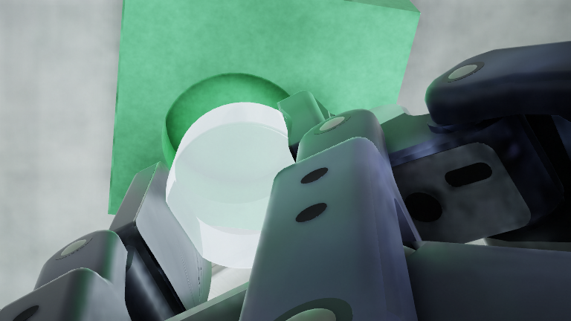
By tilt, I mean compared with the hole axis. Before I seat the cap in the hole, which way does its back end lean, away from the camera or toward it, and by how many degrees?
Toward the camera, by 11.3 degrees.
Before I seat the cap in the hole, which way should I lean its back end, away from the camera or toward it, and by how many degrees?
Away from the camera, by 11.3 degrees.
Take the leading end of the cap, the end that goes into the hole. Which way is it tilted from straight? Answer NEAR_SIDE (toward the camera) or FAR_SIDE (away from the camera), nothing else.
FAR_SIDE
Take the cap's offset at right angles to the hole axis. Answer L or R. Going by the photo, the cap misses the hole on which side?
R
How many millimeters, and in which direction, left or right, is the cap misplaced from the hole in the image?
1.9 mm, right
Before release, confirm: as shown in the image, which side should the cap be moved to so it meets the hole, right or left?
Left
